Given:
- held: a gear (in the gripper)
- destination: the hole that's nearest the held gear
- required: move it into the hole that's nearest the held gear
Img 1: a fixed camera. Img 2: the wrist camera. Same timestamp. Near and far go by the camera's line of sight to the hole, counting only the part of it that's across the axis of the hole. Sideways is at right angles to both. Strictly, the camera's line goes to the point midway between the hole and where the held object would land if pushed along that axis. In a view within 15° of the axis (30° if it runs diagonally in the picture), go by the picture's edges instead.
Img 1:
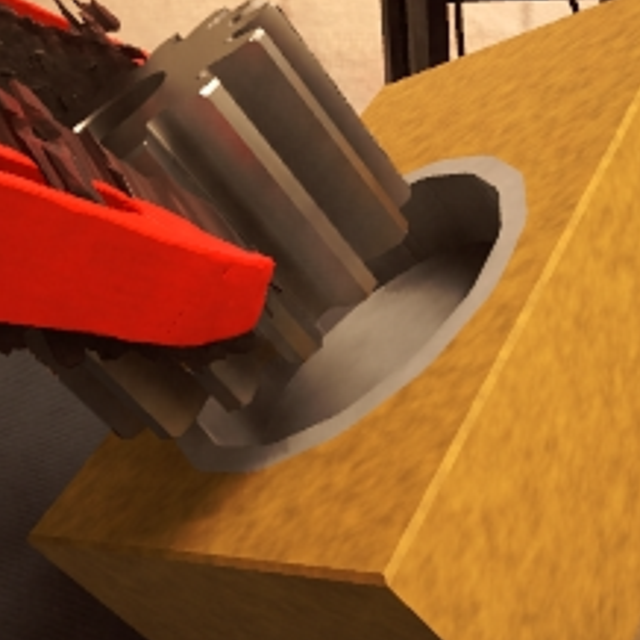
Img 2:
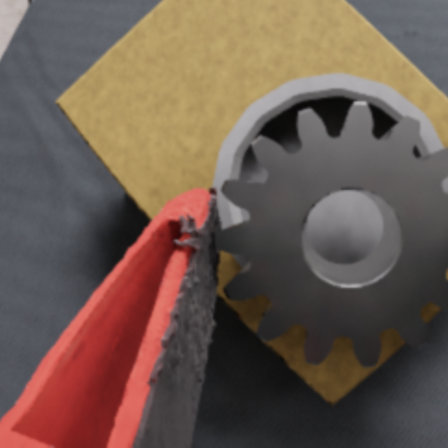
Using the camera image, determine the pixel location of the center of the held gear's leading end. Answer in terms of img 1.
(258, 294)
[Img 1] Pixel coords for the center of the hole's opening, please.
(344, 297)
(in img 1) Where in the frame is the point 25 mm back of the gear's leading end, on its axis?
(108, 124)
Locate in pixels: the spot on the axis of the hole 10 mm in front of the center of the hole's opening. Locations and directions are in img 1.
(292, 237)
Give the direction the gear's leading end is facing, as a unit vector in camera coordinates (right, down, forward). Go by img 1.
[0.53, 0.73, 0.44]
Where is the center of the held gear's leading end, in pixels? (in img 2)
(344, 227)
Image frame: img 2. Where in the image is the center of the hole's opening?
(332, 191)
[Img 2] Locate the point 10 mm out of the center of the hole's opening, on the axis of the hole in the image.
(332, 193)
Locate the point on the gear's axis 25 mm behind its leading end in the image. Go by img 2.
(351, 237)
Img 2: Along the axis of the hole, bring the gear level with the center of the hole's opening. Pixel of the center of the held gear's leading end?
(344, 223)
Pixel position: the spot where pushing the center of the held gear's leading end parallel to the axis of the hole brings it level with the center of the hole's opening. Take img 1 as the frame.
(300, 340)
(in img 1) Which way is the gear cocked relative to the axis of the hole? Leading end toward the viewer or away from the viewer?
Away
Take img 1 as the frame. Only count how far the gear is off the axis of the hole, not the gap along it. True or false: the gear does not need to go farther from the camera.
False
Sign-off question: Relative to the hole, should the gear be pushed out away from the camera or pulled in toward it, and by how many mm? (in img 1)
Out away from the camera, 0.9 mm
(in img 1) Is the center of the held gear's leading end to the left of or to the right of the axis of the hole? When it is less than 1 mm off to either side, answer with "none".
Left
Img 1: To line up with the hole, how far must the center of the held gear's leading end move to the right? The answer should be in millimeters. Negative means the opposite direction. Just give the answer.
+7.2
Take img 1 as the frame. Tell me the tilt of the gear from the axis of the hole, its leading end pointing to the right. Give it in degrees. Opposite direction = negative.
-1
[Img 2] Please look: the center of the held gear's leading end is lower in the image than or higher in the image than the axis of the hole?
Lower
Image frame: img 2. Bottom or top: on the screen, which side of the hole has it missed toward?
bottom
